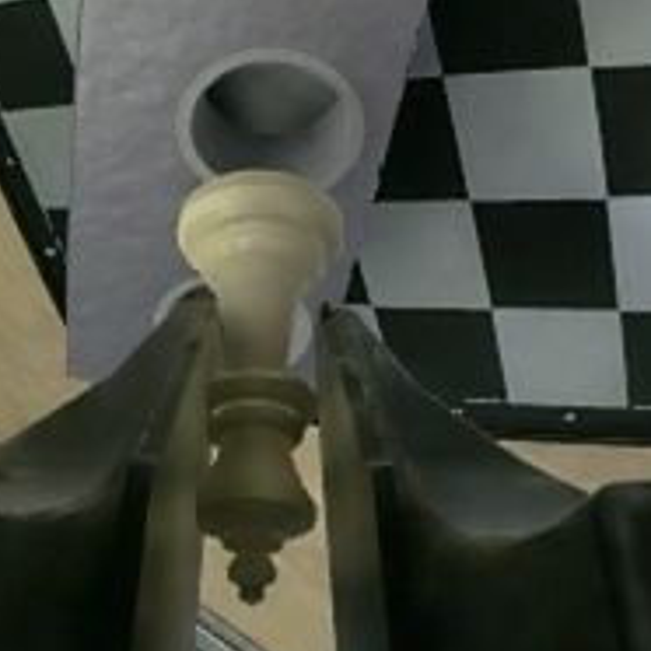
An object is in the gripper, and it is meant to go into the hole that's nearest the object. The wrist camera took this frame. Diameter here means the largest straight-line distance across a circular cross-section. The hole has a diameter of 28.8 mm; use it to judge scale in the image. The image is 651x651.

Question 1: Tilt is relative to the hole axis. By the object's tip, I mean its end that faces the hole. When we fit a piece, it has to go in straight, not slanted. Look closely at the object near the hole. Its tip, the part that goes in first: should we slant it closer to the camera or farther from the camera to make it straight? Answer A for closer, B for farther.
B

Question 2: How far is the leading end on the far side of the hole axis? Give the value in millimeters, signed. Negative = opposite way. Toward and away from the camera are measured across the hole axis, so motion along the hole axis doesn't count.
0

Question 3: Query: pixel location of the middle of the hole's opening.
(270, 130)

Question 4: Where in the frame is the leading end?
(261, 223)

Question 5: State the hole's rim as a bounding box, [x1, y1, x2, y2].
[189, 61, 350, 193]

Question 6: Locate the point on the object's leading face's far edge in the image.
(259, 272)

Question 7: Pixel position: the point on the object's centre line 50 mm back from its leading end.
(253, 520)

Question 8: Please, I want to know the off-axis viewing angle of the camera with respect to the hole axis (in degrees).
34.8°

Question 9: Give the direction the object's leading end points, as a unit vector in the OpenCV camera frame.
[-0.01, -0.75, 0.67]

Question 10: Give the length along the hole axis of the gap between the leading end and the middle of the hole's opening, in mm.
26 mm

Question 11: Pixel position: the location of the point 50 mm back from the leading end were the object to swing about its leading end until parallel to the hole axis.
(251, 487)

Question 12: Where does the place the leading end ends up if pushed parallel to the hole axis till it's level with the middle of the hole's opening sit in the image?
(264, 131)
